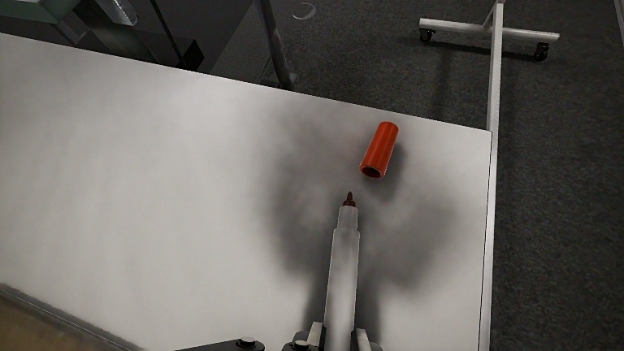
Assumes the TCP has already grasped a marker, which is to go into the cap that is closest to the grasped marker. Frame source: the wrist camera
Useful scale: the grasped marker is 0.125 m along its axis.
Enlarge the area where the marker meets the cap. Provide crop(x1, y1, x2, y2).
crop(310, 150, 410, 250)
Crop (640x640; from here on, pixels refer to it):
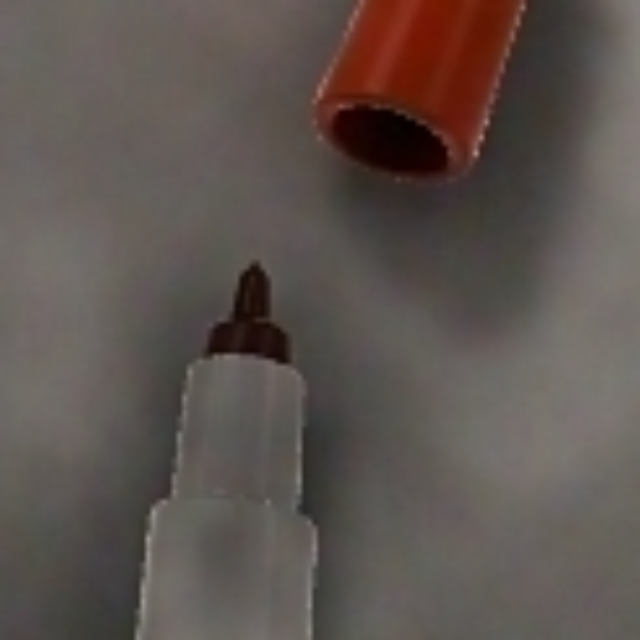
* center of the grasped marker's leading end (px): (255, 259)
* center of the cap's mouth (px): (389, 142)
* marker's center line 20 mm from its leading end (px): (238, 454)
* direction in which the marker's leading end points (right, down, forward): [0.15, -0.88, 0.45]
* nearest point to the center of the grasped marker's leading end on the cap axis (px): (336, 277)
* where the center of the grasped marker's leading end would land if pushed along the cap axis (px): (310, 128)
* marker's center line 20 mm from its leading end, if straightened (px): (180, 443)
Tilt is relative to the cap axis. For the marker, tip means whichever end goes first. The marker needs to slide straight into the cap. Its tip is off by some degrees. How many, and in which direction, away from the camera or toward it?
4 degrees, away from the camera.
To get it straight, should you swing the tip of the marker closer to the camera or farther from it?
closer
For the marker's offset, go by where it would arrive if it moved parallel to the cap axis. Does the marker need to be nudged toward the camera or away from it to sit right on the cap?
Toward it
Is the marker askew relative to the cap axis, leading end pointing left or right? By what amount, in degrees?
16° left
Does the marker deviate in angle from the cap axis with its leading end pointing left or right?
left
